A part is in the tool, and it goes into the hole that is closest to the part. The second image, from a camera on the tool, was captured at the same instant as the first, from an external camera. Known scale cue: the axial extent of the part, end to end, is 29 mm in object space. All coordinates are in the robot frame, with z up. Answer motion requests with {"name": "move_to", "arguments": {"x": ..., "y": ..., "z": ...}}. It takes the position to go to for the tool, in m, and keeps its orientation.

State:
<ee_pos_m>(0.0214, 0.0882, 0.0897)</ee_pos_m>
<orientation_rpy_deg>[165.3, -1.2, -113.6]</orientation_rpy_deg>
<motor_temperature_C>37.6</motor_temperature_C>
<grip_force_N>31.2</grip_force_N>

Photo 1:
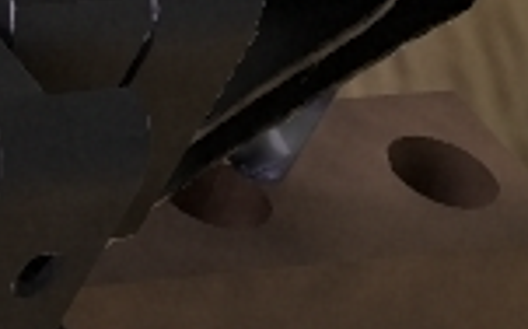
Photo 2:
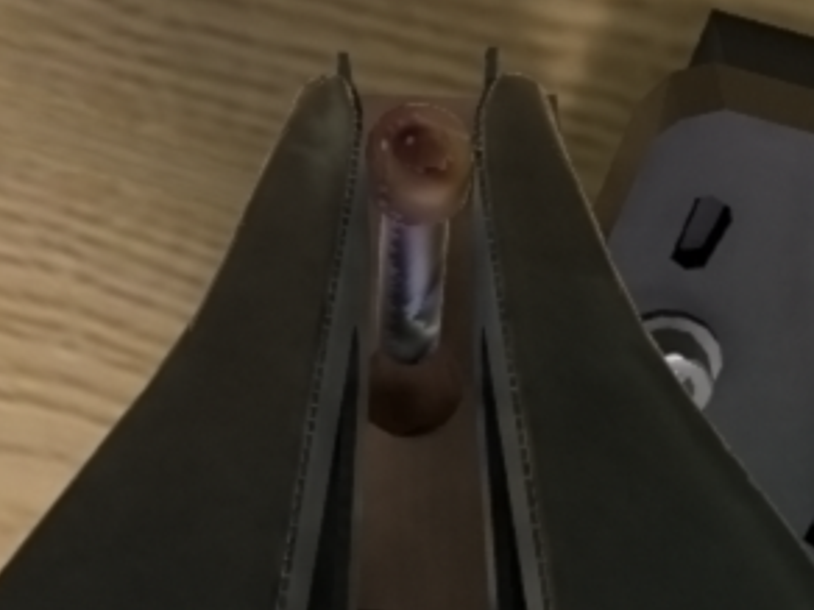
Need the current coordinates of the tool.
(0.0214, 0.0882, 0.0897)
